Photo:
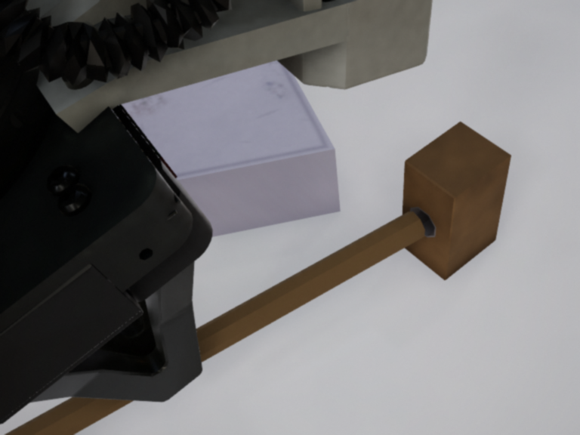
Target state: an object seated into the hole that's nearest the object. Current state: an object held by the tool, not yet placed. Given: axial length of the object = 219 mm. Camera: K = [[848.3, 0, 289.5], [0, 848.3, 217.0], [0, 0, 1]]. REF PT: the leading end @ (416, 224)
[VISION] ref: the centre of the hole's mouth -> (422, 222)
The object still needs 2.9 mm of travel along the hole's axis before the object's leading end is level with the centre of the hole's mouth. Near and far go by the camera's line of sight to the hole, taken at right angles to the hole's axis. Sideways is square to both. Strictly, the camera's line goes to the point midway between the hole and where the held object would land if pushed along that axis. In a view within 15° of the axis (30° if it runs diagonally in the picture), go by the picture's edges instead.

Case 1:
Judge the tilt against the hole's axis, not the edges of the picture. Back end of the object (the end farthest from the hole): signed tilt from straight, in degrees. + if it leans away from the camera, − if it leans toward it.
6°
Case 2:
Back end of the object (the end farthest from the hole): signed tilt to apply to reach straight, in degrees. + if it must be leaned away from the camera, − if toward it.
-6°
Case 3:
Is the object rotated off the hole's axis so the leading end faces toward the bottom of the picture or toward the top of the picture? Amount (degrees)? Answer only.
7 degrees down
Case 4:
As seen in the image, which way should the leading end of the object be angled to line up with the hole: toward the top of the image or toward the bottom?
top
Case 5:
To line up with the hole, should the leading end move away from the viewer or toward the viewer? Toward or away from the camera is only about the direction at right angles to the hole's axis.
away
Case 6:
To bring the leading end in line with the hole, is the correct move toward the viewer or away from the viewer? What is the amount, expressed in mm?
1 mm away
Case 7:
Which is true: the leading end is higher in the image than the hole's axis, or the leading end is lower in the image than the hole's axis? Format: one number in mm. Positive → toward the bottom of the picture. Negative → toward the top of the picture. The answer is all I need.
-1
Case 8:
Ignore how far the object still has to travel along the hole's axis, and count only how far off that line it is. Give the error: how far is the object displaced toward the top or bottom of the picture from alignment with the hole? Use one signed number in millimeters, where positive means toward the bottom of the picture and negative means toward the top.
-1 mm
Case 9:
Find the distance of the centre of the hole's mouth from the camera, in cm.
26.6 cm
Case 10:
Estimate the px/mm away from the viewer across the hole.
1.6
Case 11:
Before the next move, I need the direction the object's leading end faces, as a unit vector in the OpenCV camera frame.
[0.85, -0.45, 0.26]
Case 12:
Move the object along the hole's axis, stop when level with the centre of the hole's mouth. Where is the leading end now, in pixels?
(423, 218)
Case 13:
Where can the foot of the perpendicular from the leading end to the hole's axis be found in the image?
(416, 227)
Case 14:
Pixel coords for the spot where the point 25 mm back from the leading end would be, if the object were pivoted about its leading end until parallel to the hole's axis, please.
(356, 269)
